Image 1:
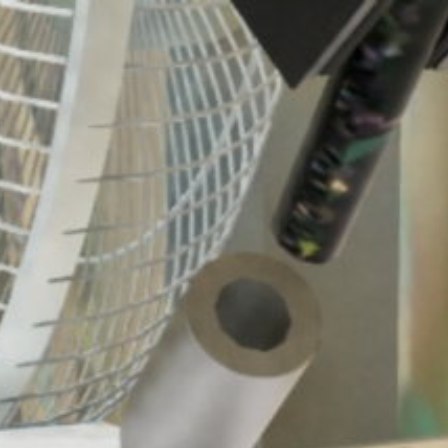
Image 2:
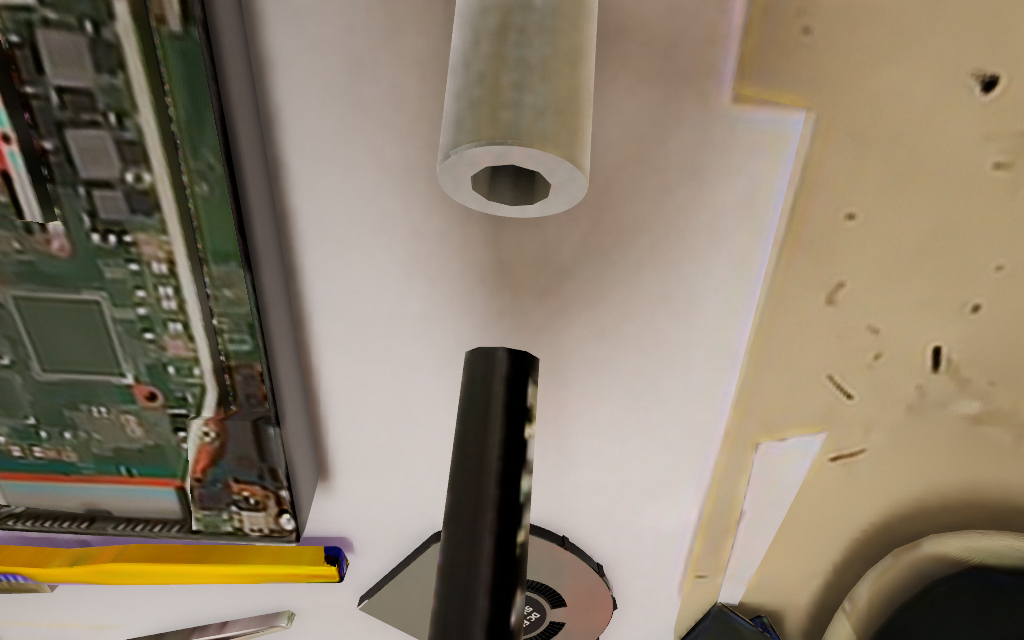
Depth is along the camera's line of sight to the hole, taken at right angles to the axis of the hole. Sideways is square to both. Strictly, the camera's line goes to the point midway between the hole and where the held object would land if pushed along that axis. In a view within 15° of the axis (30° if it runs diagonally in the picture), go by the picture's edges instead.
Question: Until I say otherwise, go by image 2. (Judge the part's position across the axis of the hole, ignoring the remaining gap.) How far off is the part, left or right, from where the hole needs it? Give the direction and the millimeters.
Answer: 1 mm right

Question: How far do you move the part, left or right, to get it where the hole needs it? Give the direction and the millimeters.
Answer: 1 mm left

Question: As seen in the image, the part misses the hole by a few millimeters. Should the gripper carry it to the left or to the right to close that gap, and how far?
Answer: To the left, 1 mm

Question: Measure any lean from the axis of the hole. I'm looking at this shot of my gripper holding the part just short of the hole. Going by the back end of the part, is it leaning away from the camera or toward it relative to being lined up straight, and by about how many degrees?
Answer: Toward the camera, 6°

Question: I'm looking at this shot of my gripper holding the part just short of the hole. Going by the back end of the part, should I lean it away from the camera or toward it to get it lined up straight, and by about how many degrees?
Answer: Away from the camera, 6°
